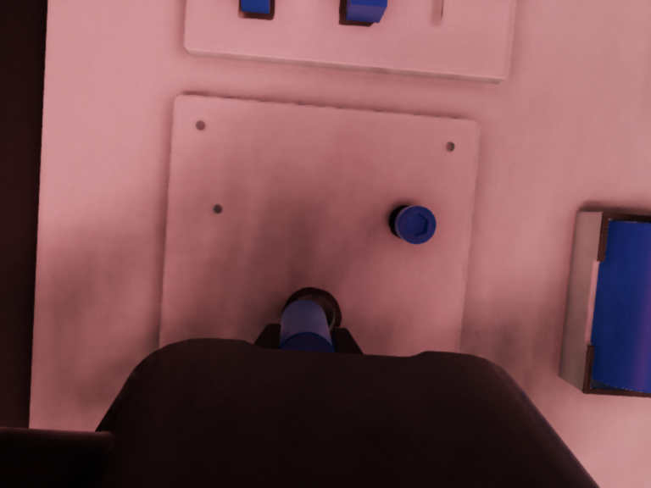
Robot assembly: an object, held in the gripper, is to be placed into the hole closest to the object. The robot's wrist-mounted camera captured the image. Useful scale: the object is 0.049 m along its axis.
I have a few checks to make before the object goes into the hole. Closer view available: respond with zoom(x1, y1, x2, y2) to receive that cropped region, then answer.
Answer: zoom(220, 250, 340, 370)
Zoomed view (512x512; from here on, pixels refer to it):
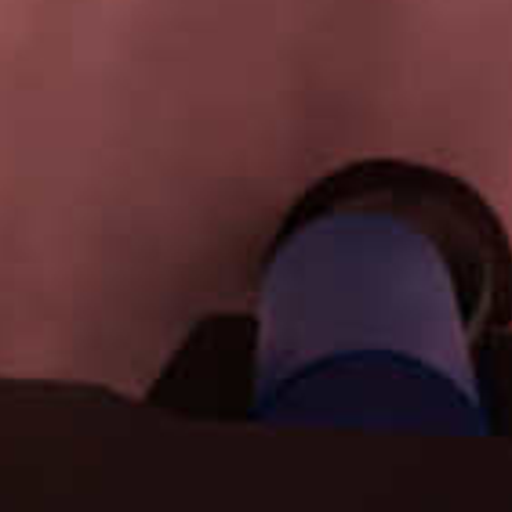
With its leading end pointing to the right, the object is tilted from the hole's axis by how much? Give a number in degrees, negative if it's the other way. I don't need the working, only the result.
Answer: 0
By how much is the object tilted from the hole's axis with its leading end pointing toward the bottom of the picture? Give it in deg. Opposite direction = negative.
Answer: -1
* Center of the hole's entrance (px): [392, 287]
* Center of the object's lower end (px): [357, 301]
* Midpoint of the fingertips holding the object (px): [345, 374]
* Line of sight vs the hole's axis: 12°
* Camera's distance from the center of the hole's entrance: 21.5 cm
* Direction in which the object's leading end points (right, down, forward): [-0.05, -0.09, 1.00]
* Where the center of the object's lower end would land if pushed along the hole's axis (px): [356, 287]
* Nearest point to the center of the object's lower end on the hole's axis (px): [394, 301]
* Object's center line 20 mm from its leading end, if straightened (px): [361, 355]
